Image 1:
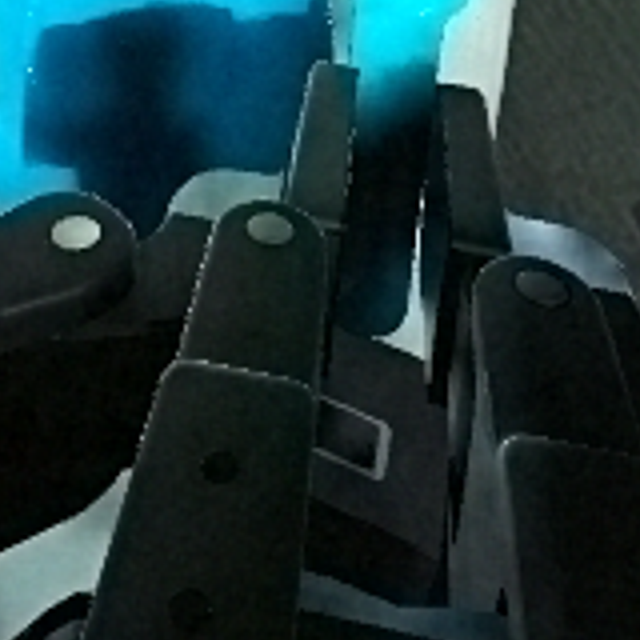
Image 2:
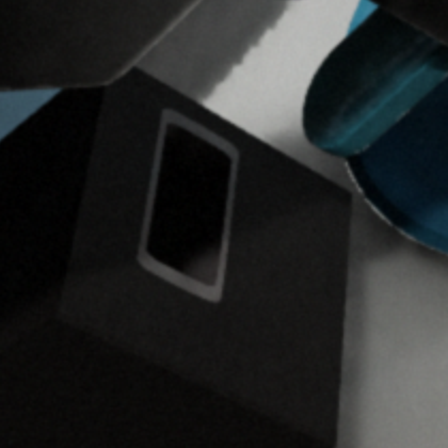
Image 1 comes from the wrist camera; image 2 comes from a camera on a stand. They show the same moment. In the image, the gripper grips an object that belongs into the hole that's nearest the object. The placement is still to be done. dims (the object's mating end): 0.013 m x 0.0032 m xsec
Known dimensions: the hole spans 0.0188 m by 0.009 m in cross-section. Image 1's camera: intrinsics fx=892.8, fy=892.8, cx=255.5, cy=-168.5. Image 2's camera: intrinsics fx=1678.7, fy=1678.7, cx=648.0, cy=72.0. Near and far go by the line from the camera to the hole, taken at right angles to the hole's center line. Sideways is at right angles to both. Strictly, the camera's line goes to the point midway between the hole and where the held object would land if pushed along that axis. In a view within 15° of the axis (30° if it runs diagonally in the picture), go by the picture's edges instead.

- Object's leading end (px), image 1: (361, 331)
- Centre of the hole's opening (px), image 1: (321, 423)
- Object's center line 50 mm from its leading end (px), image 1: (394, 40)
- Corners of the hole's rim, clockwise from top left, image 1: (274, 378), (381, 425), (373, 473), (260, 422)
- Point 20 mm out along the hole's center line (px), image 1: (353, 326)
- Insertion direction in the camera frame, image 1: [-0.23, 0.94, 0.26]
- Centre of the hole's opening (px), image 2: (191, 202)
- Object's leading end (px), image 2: (312, 132)
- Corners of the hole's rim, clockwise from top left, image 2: (167, 118), (233, 156), (215, 290), (144, 254)
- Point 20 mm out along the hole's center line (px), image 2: (314, 112)
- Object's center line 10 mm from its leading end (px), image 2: (377, 72)
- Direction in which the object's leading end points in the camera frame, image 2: [-0.72, 0.61, 0.32]
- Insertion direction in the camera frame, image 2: [-0.75, 0.50, 0.44]
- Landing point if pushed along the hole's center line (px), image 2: (195, 217)
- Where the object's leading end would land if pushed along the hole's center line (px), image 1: (331, 423)
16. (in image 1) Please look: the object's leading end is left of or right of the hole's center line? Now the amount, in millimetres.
Right, 1.4 mm
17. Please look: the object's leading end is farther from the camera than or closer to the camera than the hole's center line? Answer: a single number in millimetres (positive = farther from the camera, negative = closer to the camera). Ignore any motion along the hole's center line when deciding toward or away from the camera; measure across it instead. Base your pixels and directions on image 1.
0.9
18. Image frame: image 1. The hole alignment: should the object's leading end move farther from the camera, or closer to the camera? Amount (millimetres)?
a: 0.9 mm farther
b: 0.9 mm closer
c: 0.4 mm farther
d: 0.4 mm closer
b
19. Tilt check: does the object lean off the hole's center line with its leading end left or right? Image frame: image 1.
Right
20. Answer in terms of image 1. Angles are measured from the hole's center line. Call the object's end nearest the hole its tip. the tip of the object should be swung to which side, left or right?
left
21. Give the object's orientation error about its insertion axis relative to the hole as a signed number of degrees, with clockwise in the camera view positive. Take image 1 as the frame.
-5°
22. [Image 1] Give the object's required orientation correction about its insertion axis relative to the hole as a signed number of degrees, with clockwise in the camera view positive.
5°
